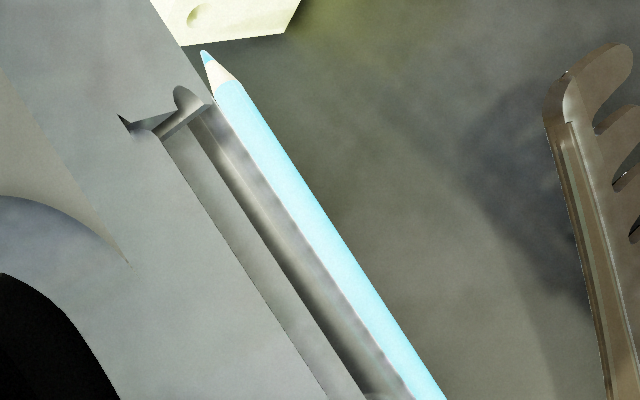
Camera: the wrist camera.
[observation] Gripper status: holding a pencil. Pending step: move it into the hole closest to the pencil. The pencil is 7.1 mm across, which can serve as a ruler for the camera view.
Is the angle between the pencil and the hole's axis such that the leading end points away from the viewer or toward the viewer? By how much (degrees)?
away, 11 degrees
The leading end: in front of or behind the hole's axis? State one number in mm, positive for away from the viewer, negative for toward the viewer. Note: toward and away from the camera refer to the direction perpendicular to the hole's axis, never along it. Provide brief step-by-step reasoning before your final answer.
Leading end at (202, 51), hole at (199, 15)
Gap along the axis ≈ 5.9 mm
Pushed straight in, it lands at (188, 35)
Its miss has a component of 7.0 px away from the viewer
Scale that way ≈ 2.32 px/mm
Offset = 7.0 / 2.32 = 3.0 mm
Answer: 3.0
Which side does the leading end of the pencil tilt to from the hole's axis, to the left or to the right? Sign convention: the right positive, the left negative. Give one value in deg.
7
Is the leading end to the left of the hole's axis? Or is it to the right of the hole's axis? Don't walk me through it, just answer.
left
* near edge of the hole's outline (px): (193, 8)
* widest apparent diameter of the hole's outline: 32 px
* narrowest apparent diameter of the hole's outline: 18 px
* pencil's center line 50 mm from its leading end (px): (298, 202)
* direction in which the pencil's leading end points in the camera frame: [-0.49, -0.74, 0.46]
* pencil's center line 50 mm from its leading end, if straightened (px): (332, 195)
